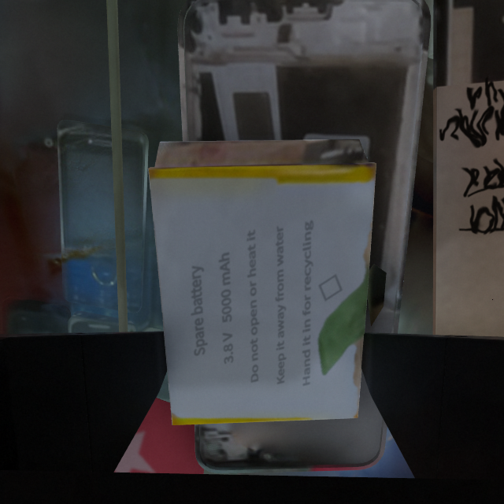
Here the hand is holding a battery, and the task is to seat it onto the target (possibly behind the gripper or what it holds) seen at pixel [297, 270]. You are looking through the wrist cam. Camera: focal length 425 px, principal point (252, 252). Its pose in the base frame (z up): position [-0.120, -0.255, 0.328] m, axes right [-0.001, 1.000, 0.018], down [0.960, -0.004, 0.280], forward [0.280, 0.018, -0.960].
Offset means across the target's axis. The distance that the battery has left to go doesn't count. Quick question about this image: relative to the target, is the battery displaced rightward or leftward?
It's displaced leftward.
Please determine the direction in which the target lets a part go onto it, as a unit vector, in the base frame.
[0.00, 0.00, -1.00]
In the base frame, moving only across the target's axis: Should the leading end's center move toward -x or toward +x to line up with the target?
-x
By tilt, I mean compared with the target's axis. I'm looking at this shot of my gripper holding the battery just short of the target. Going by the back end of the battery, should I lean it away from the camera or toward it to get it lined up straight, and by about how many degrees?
Toward the camera, 2°
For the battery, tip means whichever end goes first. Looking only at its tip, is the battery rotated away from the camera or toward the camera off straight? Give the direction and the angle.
Toward the camera, 2°
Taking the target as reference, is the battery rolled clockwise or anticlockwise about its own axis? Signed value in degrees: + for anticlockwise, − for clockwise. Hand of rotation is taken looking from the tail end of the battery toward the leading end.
1
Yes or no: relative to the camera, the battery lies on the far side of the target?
Yes
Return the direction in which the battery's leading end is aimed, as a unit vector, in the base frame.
[-0.04, 0.01, -1.00]
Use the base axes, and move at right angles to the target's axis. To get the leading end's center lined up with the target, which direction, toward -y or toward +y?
+y
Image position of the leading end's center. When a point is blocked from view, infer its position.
(263, 292)
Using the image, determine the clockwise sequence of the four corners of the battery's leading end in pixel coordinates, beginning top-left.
(148, 141), (375, 137), (355, 413), (173, 416)
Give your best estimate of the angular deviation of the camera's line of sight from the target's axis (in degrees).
20
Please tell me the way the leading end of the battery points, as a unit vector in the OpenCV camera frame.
[-0.01, -0.32, 0.95]
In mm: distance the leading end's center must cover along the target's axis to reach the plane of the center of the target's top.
3.2 mm
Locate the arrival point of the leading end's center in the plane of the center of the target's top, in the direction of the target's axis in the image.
(263, 288)
